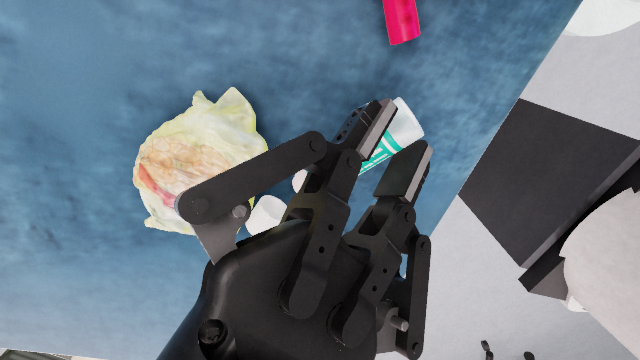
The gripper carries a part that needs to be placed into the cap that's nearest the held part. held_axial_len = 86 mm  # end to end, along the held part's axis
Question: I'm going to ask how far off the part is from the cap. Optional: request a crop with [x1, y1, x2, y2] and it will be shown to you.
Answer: [240, 150, 340, 250]
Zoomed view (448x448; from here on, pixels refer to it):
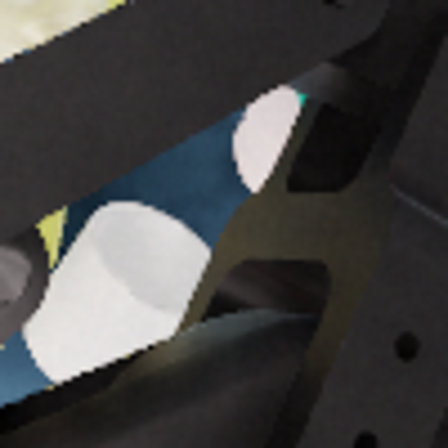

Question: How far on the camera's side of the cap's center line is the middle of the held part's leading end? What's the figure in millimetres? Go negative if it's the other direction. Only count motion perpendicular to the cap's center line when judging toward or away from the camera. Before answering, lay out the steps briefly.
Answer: Leading end at [276, 171], cap at [160, 257]
Gap along the axis ≈ 28.2 mm
Pushed straight in, it lands at [182, 289]
Its miss has a component of 11.9 px closer to the camera
Scale that way ≈ 3.36 px/mm
Offset = 11.9 / 3.36 = 3.5 mm
So: 3.5

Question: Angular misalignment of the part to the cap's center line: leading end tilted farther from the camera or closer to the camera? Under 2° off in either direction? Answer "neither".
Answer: Farther
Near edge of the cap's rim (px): [134, 288]
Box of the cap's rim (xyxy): [99, 208, 217, 309]
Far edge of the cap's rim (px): [183, 230]
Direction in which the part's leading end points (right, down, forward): [-0.74, 0.48, 0.47]
